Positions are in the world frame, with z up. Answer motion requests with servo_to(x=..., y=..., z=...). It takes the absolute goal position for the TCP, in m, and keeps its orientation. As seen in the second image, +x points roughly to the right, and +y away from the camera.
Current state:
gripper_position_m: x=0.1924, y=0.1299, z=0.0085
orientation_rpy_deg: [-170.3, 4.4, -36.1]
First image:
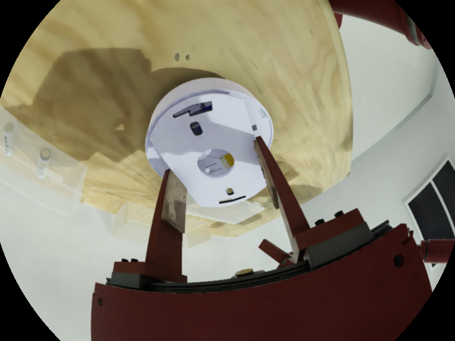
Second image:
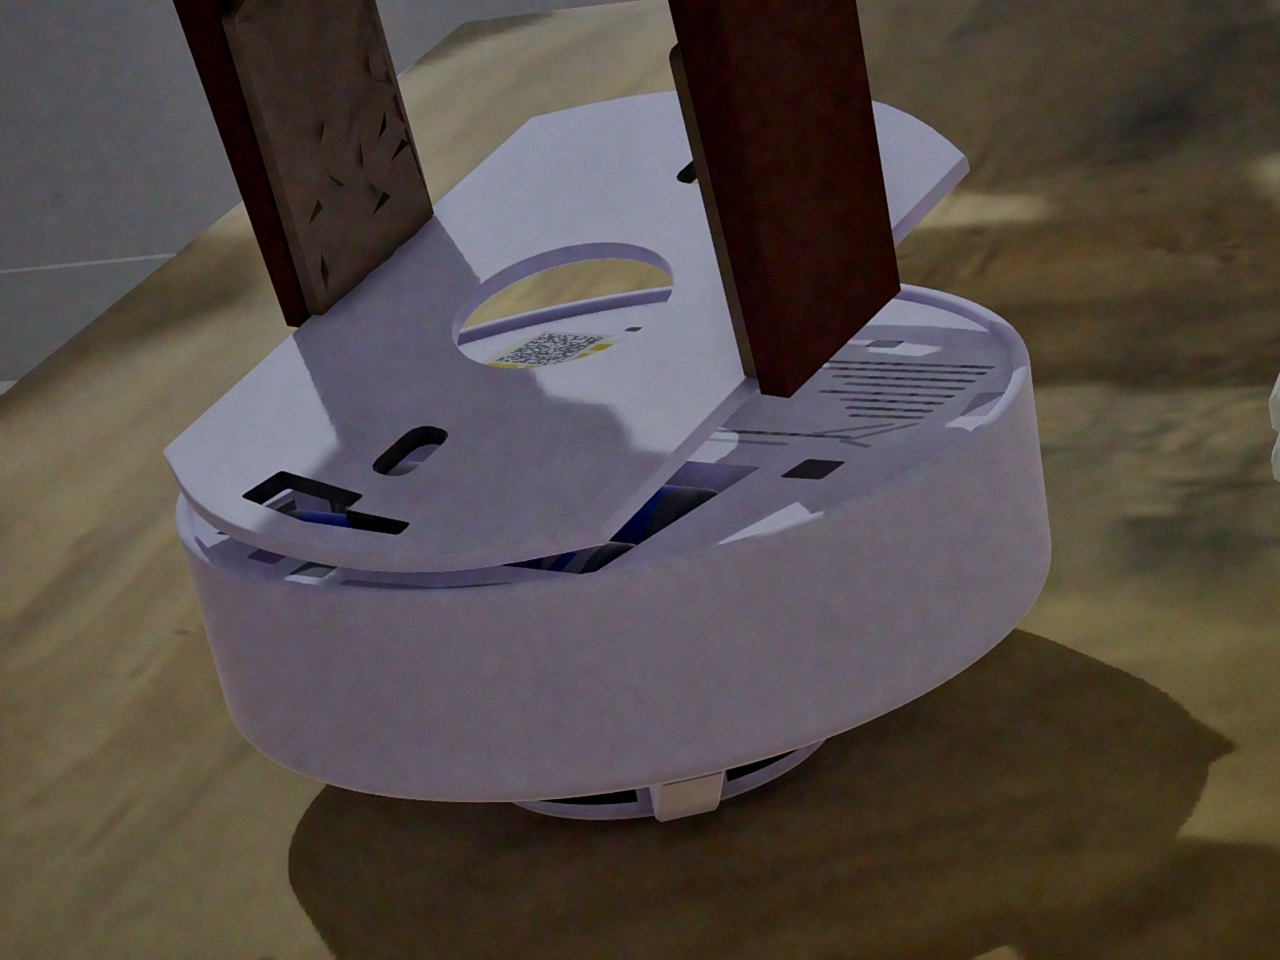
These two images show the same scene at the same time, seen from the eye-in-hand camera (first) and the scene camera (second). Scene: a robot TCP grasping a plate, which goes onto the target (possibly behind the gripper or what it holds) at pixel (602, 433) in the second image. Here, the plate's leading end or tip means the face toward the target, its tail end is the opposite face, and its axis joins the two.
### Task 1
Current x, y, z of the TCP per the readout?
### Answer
x=0.1924, y=0.1299, z=0.0085
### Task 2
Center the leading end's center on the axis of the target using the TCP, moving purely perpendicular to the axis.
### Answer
servo_to(x=0.1931, y=0.1303, z=0.0085)
